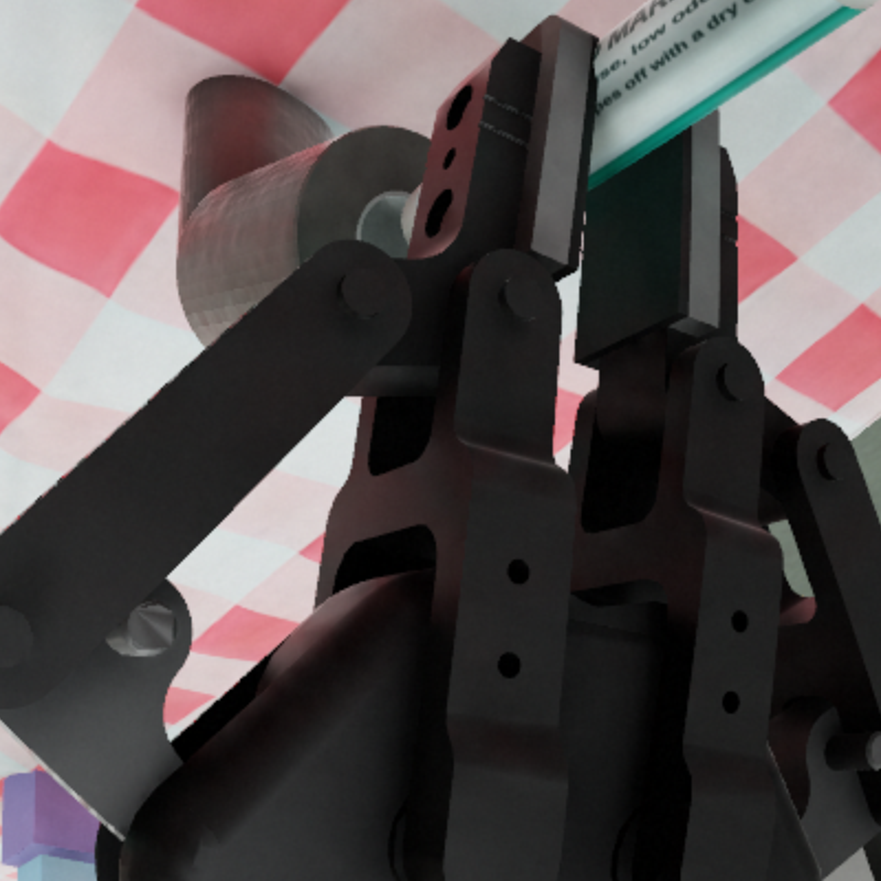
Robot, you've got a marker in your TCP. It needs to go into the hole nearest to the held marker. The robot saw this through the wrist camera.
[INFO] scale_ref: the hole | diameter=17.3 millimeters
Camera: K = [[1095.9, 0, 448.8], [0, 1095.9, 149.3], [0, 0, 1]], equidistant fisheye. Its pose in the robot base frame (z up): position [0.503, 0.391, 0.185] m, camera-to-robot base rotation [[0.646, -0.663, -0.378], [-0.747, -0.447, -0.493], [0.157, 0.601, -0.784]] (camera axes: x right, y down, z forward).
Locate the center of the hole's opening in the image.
(401, 244)
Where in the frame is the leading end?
(438, 229)
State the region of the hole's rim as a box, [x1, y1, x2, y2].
[360, 195, 440, 294]
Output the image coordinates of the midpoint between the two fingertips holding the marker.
(593, 126)
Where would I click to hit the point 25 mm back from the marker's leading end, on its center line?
(517, 173)
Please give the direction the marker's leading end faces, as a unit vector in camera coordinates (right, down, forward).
[-0.49, 0.40, 0.77]
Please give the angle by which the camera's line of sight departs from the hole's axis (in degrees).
37
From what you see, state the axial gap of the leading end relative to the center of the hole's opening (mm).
6.3
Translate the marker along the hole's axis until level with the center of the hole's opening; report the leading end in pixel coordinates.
(416, 235)
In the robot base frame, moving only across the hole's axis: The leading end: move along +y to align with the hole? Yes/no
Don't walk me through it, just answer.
yes
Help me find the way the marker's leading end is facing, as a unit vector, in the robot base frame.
[-0.88, -0.19, -0.44]
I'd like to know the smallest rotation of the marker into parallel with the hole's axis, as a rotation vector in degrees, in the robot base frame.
[6, -7, -9]
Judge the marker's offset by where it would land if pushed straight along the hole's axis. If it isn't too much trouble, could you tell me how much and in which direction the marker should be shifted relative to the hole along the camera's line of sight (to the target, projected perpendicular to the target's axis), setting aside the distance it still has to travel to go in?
3.6 mm toward the camera
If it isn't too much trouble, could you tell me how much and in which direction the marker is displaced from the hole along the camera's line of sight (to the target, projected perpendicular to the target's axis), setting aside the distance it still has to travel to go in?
3.6 mm away from the camera
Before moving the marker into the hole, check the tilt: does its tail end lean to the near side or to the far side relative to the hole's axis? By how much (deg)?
5° to the near side
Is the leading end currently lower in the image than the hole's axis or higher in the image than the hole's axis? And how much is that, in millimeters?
1.0 mm higher
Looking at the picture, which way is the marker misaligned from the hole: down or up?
Up
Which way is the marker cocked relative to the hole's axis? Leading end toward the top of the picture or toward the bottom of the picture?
down
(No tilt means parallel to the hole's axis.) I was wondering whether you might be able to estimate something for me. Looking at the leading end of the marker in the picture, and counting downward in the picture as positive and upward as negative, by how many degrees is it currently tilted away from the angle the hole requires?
+12°
